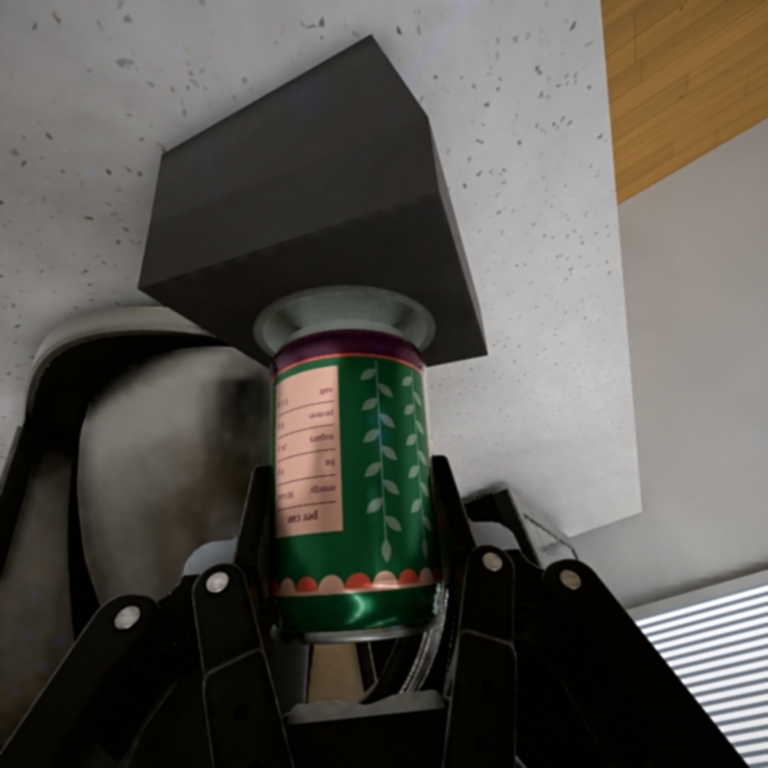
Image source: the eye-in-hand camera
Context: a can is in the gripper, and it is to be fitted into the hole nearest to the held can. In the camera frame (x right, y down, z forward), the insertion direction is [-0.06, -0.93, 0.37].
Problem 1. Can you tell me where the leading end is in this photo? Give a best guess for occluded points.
(348, 354)

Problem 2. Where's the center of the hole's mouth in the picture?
(346, 338)

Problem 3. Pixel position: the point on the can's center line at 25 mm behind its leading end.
(350, 415)

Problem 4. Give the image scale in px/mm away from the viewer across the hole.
1.2

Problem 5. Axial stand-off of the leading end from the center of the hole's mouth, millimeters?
5.0 mm

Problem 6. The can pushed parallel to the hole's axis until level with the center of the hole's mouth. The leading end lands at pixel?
(347, 343)

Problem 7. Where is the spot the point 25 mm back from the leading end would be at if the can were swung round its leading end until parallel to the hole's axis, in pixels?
(350, 416)

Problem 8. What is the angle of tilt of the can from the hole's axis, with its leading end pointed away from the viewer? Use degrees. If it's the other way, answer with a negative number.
+2.3

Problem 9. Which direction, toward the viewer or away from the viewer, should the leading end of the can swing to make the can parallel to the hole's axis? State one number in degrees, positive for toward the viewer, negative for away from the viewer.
+2.3

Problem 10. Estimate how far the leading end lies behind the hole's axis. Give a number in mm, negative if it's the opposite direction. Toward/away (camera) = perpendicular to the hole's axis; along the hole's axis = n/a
+4.4

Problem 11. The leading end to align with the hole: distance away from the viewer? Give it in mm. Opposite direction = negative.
-4.4

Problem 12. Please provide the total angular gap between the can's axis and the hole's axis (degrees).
2.3
